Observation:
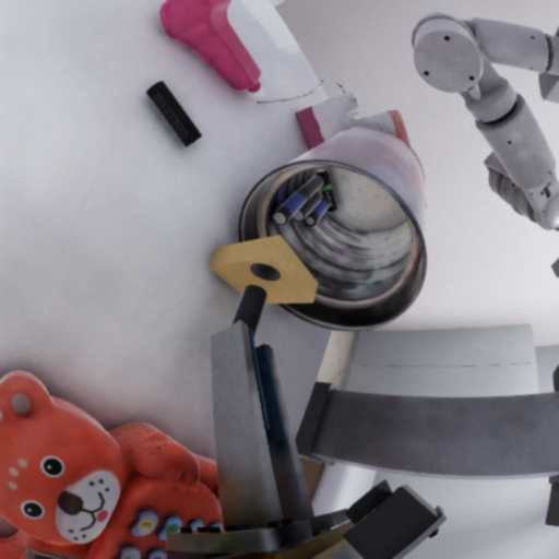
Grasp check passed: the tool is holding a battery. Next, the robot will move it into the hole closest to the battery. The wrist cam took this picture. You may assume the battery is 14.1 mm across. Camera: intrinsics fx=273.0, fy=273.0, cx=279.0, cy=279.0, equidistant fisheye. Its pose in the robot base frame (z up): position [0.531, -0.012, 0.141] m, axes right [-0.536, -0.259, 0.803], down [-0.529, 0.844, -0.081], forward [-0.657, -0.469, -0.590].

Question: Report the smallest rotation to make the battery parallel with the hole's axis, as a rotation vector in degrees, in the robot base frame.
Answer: [-6, 0, 6]

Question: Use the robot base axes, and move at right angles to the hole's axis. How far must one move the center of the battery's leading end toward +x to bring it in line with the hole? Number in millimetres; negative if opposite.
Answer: 4.1

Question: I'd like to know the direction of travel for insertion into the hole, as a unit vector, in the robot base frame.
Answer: [0.00, -1.00, 0.00]

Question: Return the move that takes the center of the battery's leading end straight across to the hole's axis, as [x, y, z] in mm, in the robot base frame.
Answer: [4.1, 0.0, 6.5]

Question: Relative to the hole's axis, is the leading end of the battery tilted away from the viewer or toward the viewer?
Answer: Away

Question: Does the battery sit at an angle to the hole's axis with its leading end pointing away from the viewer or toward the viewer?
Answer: Away

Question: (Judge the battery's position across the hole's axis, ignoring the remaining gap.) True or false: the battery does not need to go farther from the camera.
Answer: True
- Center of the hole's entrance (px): (265, 272)
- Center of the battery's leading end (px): (256, 289)
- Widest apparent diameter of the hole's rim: 26 px
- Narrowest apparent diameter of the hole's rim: 13 px
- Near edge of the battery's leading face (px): (258, 283)
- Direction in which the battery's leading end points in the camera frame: [0.23, -0.77, 0.59]
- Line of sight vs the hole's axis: 62 deg
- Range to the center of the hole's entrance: 16.0 cm
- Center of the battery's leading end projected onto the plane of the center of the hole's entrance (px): (260, 277)
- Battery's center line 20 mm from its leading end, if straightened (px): (246, 320)
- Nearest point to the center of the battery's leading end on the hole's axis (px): (260, 285)
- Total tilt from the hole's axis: 8 deg
